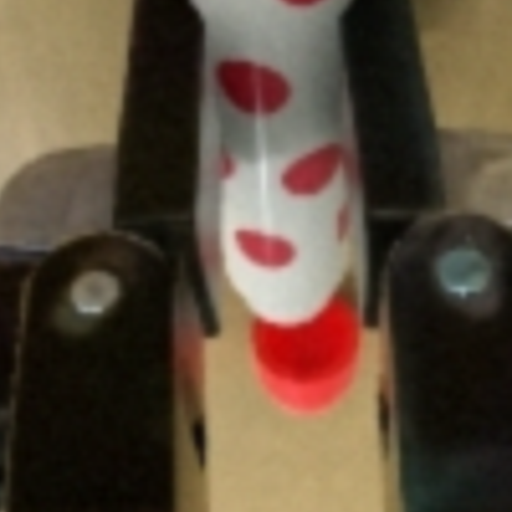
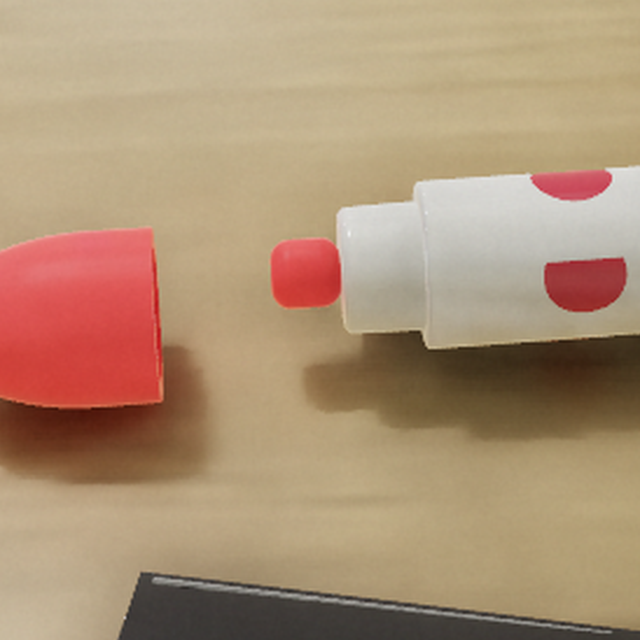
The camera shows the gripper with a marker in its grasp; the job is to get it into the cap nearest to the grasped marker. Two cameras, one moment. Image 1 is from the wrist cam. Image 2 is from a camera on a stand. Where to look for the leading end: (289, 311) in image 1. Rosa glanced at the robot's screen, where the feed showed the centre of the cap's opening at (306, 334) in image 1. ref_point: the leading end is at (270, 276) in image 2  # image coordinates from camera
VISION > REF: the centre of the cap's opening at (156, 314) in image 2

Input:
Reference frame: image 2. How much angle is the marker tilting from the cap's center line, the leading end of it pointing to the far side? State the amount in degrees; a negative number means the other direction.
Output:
0

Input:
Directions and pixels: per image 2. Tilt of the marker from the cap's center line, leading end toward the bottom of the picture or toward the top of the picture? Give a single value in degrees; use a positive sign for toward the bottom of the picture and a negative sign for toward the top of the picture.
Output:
0

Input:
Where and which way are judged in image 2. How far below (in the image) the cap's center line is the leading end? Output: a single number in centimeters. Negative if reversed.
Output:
-0.30

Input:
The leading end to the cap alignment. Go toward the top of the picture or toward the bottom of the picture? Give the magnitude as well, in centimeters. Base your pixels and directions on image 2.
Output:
down, 0.30 cm
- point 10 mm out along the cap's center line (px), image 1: (305, 304)
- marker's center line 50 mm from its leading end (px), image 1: (278, 98)
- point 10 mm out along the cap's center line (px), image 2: (258, 307)
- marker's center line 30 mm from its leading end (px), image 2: (567, 254)
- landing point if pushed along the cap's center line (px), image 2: (155, 283)
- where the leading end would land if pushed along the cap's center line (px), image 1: (291, 345)

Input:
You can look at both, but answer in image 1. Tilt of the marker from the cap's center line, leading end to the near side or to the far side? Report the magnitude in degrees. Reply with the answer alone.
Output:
0°

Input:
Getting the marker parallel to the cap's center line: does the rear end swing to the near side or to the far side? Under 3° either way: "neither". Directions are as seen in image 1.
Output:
neither
